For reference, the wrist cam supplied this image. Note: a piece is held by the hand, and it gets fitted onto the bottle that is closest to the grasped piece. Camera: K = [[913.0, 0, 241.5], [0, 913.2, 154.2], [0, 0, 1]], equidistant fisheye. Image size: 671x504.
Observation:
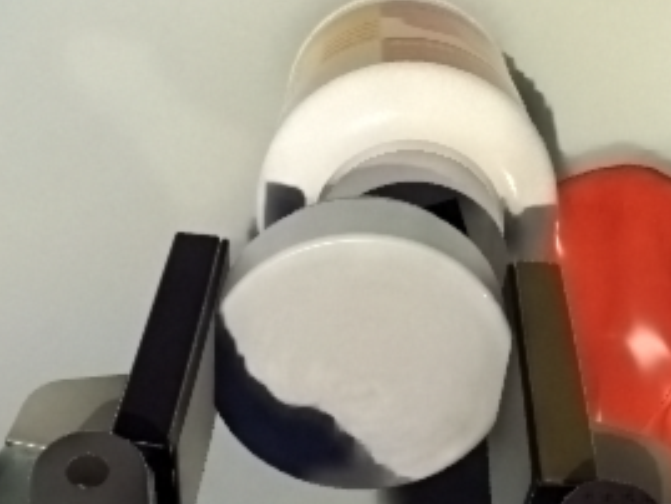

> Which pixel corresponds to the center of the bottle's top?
(410, 272)
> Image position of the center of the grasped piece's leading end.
(361, 313)
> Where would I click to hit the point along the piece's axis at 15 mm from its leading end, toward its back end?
(359, 373)
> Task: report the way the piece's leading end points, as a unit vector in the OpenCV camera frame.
[0.13, -0.36, 0.92]
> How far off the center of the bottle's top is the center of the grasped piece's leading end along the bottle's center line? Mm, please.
18 mm
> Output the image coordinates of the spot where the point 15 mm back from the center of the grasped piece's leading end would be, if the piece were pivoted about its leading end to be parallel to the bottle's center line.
(358, 374)
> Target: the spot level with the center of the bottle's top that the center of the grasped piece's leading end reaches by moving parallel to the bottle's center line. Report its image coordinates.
(363, 253)
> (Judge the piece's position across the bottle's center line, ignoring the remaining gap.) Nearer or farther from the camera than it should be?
nearer
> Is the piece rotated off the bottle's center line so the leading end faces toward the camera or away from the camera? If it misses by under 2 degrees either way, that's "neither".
neither
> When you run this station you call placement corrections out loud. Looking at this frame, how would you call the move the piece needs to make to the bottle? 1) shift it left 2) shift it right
2
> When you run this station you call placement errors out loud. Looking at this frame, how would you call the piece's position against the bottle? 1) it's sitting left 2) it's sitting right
1
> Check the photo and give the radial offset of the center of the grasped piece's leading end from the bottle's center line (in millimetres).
8 mm
